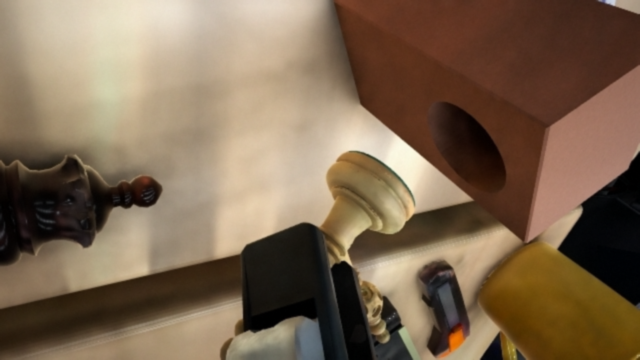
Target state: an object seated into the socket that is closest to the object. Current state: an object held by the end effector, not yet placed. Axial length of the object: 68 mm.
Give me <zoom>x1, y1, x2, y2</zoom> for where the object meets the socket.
<zoom>230, 10, 580, 360</zoom>
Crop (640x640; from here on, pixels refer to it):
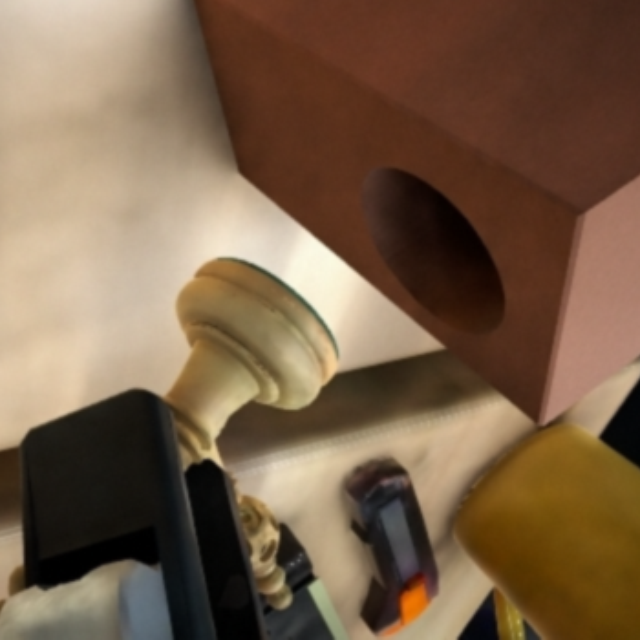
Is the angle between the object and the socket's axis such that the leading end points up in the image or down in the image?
up
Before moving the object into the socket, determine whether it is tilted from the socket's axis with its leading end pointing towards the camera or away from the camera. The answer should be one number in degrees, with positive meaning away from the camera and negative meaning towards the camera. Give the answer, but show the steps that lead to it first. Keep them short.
If it were straight, the object would be seen about 75° from end-on
It's seen about 67° from end-on
Its rear end leans 75 - 67 = 8° towards the camera, so its leading end points away from the camera
Final answer: 8
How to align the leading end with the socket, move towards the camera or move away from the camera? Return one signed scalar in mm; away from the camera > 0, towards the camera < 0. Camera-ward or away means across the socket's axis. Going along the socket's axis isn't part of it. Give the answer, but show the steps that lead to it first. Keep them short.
Leading end at [270, 314], socket at [426, 251]
Gap along the axis ≈ 19.9 mm
Pushed straight in, it lands at [363, 252]
Its miss has a component of 52.5 px away from the camera
Scale that way ≈ 2.65 px/mm
Offset = 52.5 / 2.65 = 19.8 mm
Final answer: -19.8
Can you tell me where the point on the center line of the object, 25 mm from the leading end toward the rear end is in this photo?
[177, 423]
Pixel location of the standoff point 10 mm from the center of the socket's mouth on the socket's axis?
[373, 287]
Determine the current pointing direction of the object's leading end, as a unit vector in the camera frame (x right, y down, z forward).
[0.64, -0.70, 0.31]
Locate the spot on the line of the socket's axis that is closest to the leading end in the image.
[319, 323]
